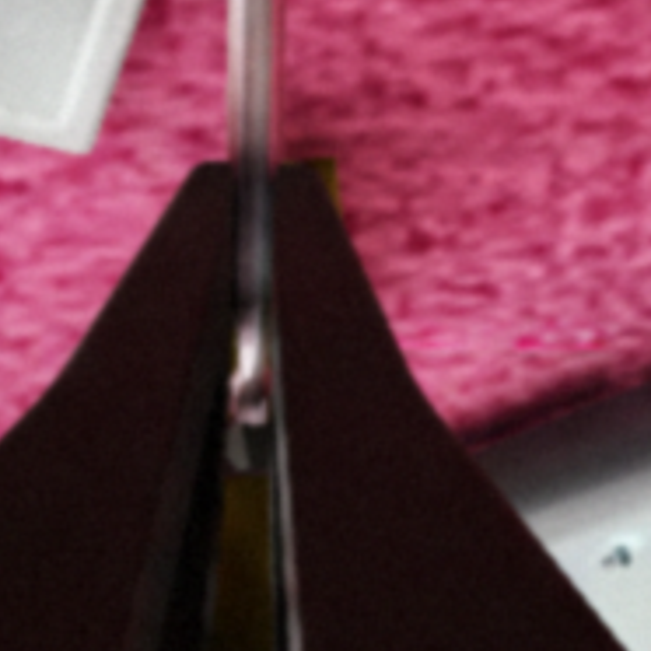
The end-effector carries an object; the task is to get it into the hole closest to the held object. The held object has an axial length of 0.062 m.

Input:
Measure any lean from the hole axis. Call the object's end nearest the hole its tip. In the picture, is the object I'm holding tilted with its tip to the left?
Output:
Yes
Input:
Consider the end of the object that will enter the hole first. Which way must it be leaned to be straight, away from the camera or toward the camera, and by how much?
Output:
Away from the camera, 13°
